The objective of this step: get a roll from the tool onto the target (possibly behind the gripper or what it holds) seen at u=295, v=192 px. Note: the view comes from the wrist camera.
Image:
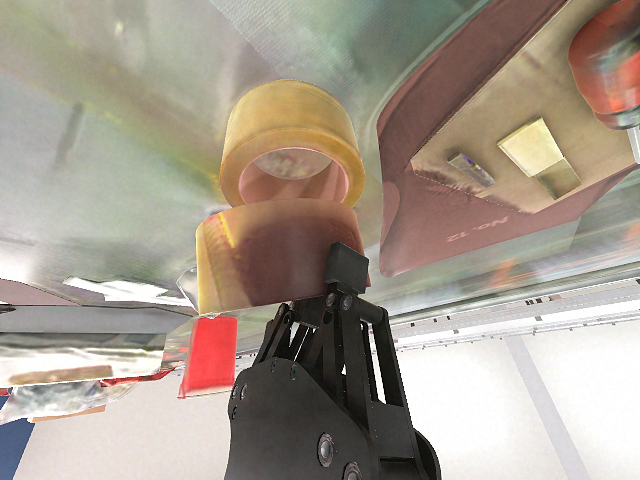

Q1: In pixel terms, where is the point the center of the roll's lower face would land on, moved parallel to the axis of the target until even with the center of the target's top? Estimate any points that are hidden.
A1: [280, 188]

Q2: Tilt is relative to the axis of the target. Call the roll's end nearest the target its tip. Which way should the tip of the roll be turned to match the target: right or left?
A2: Right

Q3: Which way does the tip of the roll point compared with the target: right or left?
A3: Left

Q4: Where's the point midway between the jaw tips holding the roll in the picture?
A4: [335, 258]

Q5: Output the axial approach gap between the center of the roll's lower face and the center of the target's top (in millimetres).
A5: 37 mm

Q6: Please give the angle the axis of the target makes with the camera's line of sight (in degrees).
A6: 49 degrees

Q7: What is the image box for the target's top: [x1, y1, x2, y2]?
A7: [220, 128, 364, 230]

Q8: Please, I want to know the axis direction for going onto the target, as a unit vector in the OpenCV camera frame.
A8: [-0.10, -0.87, 0.49]

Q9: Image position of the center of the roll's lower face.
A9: [281, 231]

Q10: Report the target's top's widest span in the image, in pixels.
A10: 145 px

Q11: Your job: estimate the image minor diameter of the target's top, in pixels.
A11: 101 px

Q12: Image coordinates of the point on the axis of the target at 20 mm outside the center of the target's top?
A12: [296, 213]

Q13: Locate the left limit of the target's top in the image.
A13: [221, 193]

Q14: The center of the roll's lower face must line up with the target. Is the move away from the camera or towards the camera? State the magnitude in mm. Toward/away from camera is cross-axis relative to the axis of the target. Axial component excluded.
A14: away, 5 mm

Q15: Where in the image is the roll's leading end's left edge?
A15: [201, 240]

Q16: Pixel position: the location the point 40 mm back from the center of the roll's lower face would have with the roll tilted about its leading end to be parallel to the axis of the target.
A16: [282, 290]

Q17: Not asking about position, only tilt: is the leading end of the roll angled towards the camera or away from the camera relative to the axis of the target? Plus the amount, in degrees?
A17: towards, 15 degrees

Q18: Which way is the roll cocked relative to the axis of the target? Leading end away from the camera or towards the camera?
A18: towards
